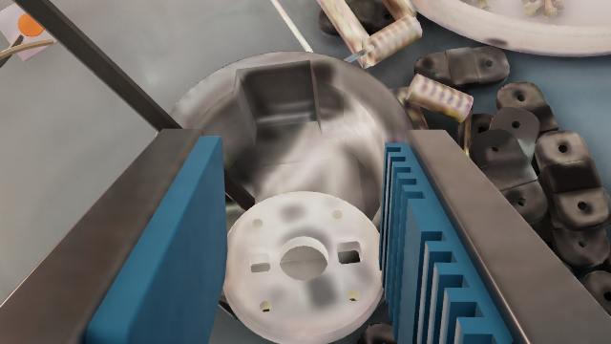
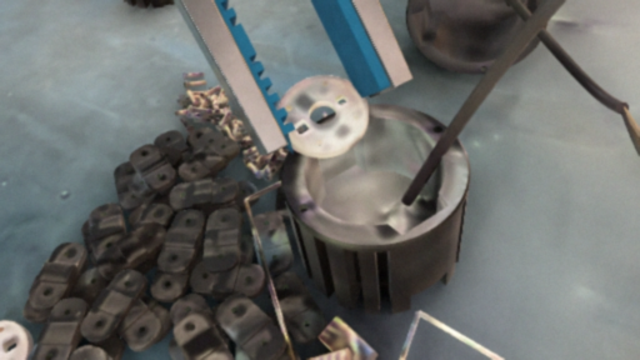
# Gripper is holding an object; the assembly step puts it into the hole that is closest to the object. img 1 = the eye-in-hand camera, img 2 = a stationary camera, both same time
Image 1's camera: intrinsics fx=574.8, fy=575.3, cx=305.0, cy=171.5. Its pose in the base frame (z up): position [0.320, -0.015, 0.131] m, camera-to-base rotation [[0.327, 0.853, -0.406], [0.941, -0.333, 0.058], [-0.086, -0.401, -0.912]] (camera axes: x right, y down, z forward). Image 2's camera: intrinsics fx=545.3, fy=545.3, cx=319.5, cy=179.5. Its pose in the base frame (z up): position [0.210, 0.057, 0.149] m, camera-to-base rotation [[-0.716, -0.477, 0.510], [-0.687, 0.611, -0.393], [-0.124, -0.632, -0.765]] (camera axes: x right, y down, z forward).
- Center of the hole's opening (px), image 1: (281, 166)
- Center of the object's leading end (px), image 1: (303, 266)
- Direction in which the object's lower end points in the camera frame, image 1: [0.00, 0.62, 0.79]
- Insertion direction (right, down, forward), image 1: [0.09, 0.40, 0.91]
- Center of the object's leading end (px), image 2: (323, 117)
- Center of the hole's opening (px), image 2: (373, 167)
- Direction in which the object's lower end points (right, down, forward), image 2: [0.08, 0.42, 0.91]
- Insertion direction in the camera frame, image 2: [0.12, 0.63, 0.76]
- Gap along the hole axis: 5.1 mm
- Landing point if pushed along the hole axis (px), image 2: (325, 130)
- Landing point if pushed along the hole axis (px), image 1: (306, 274)
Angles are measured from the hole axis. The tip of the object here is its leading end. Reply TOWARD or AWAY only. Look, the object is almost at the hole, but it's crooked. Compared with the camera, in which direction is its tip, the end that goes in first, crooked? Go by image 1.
TOWARD
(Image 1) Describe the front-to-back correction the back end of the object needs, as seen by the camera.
Leaning toward the camera
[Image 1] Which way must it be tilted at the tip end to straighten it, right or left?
right
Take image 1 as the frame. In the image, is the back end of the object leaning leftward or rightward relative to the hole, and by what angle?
Rightward, 8.7°
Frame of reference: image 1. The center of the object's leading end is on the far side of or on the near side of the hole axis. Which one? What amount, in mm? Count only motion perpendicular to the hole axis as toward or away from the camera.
20.1 mm to the near side
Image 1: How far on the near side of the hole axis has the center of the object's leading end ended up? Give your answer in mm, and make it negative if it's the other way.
20.1
